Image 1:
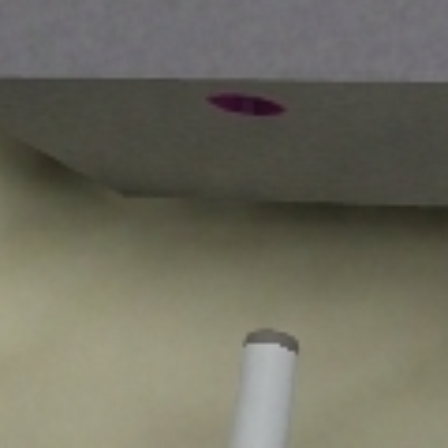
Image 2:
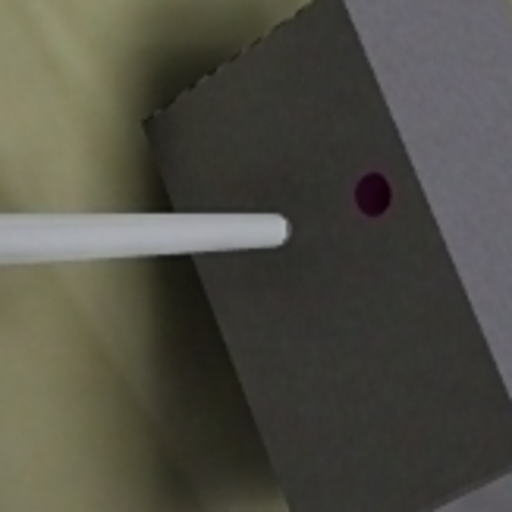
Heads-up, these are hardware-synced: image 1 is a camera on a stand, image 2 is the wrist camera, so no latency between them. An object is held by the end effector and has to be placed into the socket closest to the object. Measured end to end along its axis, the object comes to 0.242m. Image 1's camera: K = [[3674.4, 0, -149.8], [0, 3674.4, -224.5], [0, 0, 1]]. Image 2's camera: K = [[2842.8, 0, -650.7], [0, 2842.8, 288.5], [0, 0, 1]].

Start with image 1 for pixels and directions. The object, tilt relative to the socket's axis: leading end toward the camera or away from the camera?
away

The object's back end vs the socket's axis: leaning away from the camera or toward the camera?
toward
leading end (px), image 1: (272, 338)
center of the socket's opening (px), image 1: (246, 105)
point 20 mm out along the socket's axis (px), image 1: (212, 368)
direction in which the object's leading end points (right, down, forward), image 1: [0.17, -0.86, 0.47]
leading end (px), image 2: (277, 230)
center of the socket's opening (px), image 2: (373, 194)
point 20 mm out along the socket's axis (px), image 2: (260, 197)
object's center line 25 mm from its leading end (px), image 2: (160, 234)
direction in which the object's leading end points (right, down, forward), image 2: [0.76, -0.03, 0.65]
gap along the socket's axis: 17.1 mm
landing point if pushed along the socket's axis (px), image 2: (373, 227)
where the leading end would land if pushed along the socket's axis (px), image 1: (300, 112)
